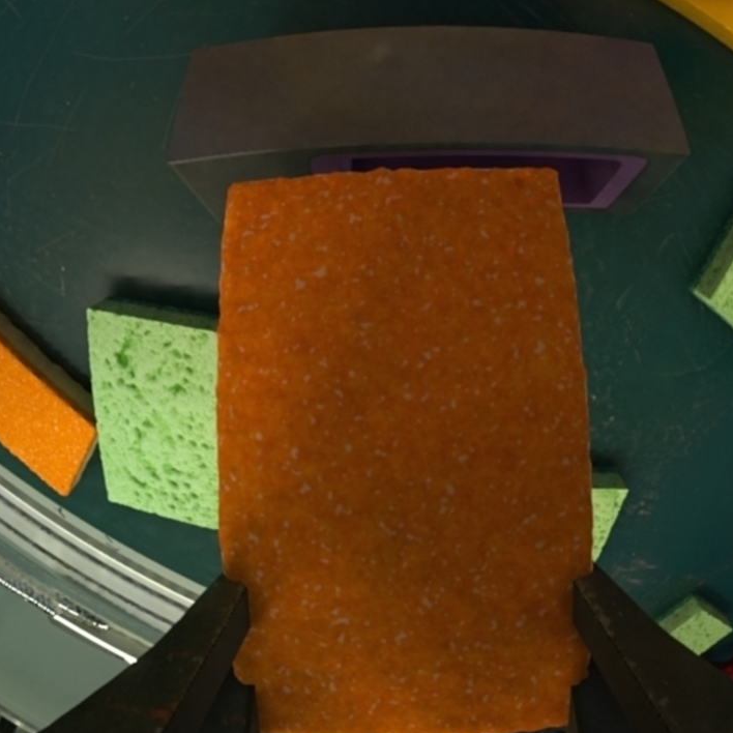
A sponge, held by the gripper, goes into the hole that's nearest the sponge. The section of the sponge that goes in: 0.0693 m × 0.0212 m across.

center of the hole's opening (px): x=480, y=181
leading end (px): x=392, y=189
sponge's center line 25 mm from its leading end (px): x=396, y=299
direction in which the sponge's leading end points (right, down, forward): [-0.04, -0.98, 0.21]

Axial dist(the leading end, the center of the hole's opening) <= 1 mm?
no
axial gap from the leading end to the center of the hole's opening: 13.7 mm
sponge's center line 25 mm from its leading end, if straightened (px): x=395, y=299
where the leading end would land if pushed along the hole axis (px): x=390, y=137

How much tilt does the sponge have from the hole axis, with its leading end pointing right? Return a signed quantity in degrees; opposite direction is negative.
0

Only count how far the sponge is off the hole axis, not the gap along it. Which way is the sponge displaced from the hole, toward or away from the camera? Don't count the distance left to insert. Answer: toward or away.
toward

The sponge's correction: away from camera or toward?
Away from the camera.

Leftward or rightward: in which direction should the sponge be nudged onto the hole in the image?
Rightward
